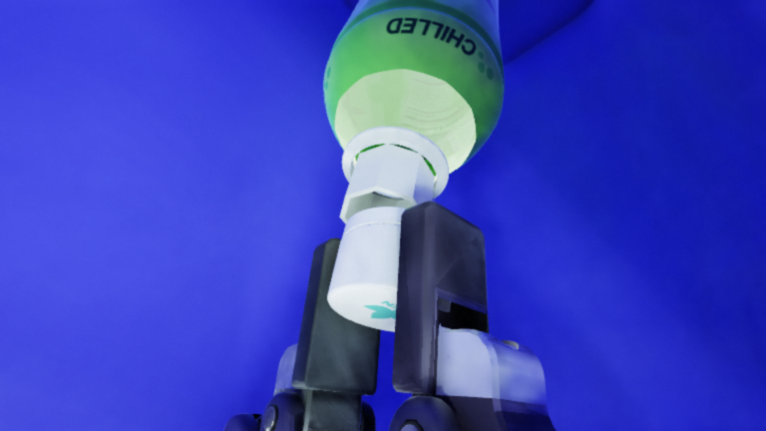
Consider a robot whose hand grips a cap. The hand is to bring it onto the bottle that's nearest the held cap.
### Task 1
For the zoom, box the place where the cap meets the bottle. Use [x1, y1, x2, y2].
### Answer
[290, 150, 490, 350]
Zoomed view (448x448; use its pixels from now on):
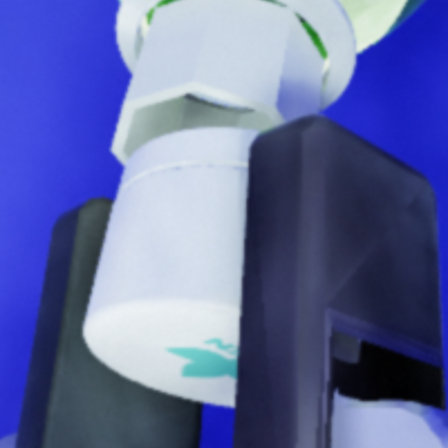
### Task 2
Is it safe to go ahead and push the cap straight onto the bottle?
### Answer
No. Swing the cap's back end 7° nearer to the camera, pivoting on its leading end. Shift the cap 5.6 mm to the left and 1.3 mm nearer to the camera. Then guide it straight on.
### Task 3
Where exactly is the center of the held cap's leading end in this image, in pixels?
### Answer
[247, 197]
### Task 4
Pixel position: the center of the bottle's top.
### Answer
[208, 155]
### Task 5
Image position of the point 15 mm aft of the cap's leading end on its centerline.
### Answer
[228, 315]
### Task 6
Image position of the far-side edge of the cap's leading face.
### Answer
[233, 252]
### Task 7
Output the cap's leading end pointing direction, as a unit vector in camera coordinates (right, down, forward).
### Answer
[0.17, -0.82, 0.54]
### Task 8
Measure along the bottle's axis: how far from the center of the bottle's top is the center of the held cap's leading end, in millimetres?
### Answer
4.1 mm
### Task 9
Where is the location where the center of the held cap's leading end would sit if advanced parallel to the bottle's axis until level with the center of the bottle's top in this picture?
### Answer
[252, 171]
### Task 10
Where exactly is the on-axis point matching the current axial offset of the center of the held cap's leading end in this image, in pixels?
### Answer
[202, 181]
